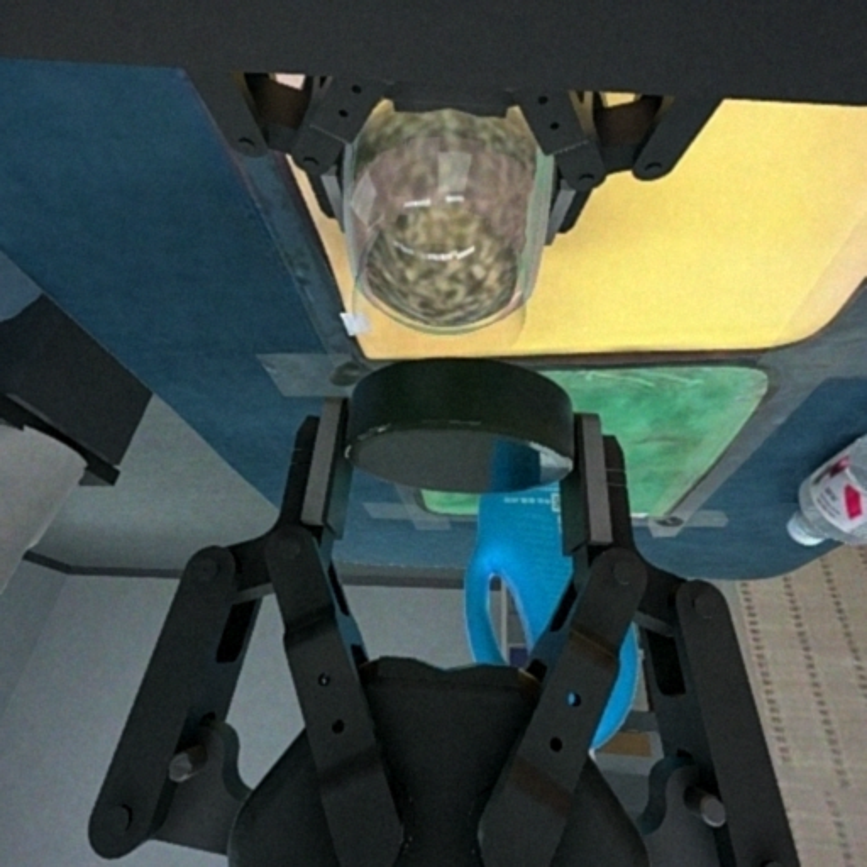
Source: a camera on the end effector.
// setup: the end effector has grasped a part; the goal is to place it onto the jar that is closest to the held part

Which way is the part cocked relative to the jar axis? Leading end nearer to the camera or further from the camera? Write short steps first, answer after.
If it were straight, the part would be seen about 56° from end-on
It's seen about 66° from end-on
Its back end leans 66 - 56 = 10° further from the camera, so its leading end points nearer to the camera
So: nearer
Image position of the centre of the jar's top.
(440, 295)
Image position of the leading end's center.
(460, 409)
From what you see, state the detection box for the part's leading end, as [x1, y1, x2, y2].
[351, 354, 572, 445]
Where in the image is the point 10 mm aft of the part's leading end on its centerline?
(458, 441)
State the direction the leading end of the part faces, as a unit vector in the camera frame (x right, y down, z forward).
[0.07, -0.93, 0.35]
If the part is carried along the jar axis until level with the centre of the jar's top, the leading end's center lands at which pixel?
(466, 295)
